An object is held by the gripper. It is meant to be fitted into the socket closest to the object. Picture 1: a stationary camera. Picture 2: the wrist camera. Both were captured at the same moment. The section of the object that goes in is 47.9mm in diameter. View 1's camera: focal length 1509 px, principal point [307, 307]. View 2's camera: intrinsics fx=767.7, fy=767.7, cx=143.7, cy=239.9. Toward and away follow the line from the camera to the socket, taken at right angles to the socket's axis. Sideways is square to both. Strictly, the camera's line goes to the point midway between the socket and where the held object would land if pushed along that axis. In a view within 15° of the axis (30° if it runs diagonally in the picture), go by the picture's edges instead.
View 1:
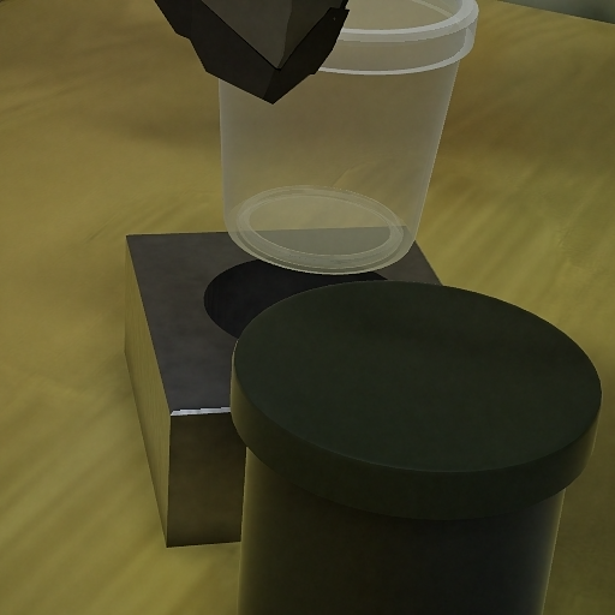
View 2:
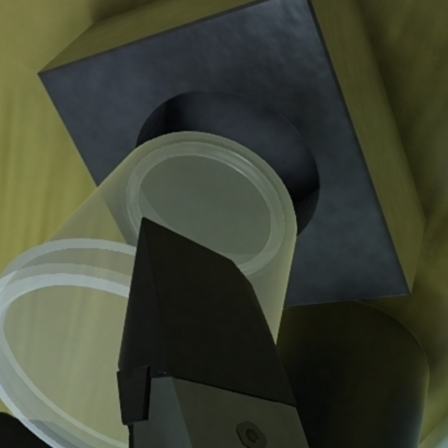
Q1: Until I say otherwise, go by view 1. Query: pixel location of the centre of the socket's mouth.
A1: [307, 303]
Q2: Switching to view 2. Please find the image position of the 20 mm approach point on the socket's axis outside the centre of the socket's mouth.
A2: [197, 221]
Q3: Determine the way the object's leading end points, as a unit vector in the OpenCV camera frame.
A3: [0.35, -0.60, 0.72]
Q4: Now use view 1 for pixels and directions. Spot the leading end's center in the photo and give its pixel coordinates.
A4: [319, 232]
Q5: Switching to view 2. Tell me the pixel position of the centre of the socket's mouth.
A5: [223, 177]
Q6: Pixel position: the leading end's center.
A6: [205, 209]
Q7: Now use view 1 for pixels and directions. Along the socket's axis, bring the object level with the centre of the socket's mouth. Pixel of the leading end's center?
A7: [313, 299]
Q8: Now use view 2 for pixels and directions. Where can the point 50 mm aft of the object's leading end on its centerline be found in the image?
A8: [126, 360]
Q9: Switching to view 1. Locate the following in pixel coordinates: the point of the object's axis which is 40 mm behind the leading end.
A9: [336, 68]
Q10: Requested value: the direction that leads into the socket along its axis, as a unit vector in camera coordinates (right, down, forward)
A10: [-0.07, 0.88, 0.48]
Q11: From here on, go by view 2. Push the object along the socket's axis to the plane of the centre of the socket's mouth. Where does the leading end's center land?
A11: [227, 171]
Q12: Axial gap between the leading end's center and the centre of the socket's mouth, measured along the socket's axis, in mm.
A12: 17.6 mm
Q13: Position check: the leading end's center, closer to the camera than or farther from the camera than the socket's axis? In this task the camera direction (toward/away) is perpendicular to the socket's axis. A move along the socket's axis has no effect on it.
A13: Closer
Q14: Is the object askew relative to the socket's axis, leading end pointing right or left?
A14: Left
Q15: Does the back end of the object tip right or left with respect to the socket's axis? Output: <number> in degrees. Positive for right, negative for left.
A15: 2
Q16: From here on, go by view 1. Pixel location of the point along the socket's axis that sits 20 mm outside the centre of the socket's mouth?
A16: [313, 226]
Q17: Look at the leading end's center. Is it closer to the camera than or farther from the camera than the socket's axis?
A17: Farther
